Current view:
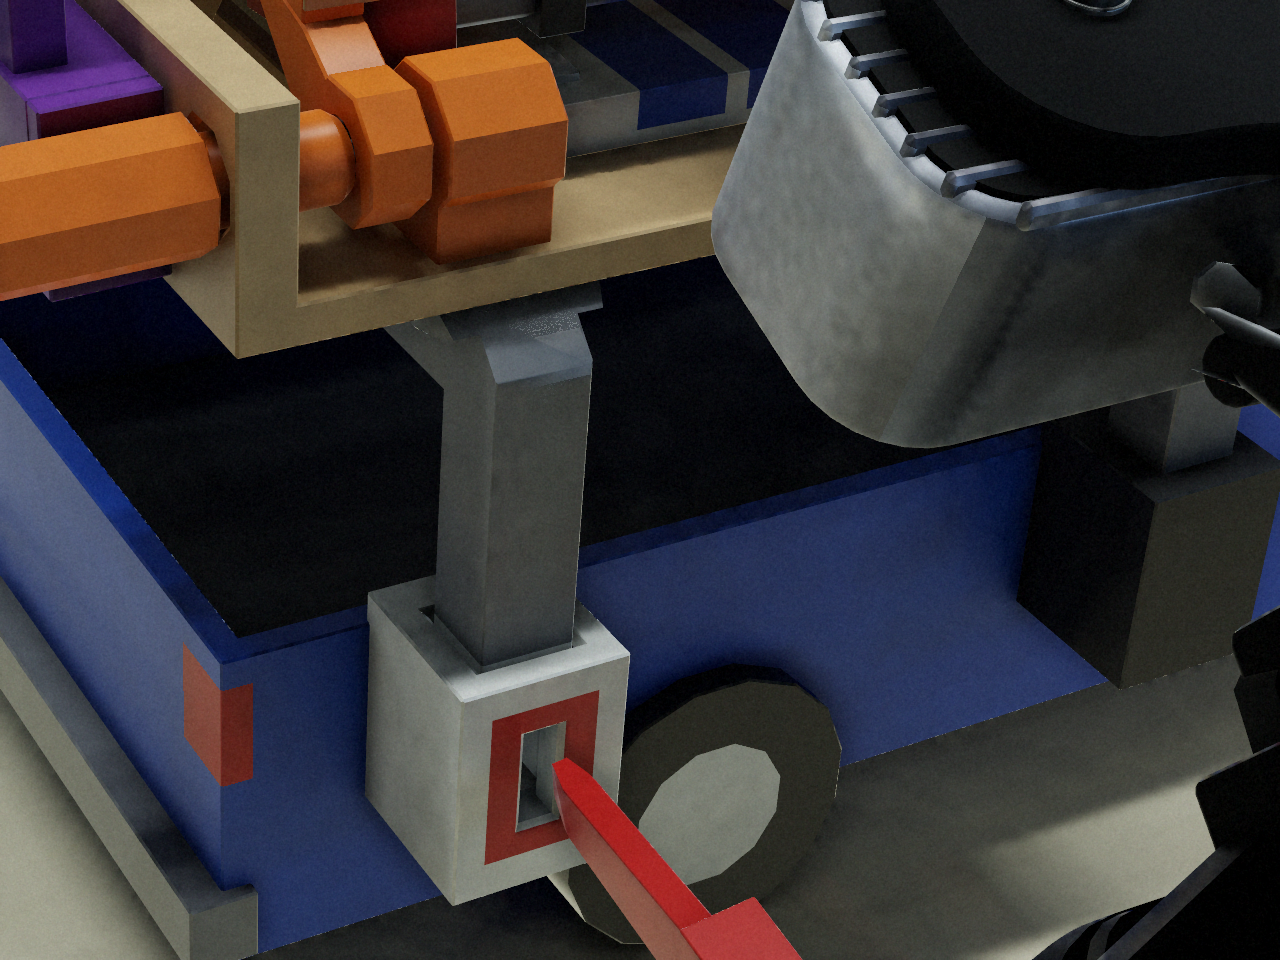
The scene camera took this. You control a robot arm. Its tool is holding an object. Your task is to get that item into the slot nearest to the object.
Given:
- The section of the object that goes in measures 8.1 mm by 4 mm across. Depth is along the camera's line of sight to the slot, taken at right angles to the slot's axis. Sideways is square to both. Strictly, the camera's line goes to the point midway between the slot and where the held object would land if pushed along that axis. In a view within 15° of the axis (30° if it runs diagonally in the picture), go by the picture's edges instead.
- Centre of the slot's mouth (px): (540, 776)
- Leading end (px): (559, 777)
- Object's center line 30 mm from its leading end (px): (687, 953)
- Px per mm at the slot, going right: 8.7
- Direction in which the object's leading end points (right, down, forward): [-0.48, -0.56, 0.67]
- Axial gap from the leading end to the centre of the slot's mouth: 3.8 mm
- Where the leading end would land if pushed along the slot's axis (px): (544, 758)
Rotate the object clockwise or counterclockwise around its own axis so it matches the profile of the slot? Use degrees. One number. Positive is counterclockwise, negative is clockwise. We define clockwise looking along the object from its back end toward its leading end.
-11
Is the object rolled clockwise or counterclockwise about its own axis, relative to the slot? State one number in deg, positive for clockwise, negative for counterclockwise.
-11
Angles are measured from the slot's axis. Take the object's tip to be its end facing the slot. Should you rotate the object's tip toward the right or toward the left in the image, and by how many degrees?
Toward the left, 3°
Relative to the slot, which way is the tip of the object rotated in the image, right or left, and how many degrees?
Right, 3 degrees
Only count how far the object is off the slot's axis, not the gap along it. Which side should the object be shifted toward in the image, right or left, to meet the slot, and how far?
Left, 1.6 mm
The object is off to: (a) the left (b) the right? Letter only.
b
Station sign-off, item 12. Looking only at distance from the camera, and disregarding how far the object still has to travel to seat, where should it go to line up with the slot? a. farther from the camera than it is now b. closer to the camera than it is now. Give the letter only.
a
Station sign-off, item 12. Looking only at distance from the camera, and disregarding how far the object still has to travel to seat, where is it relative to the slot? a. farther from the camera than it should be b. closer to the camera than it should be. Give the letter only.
b
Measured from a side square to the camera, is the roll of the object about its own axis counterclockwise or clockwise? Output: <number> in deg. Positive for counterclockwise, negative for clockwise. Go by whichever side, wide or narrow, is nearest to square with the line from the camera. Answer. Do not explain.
-21
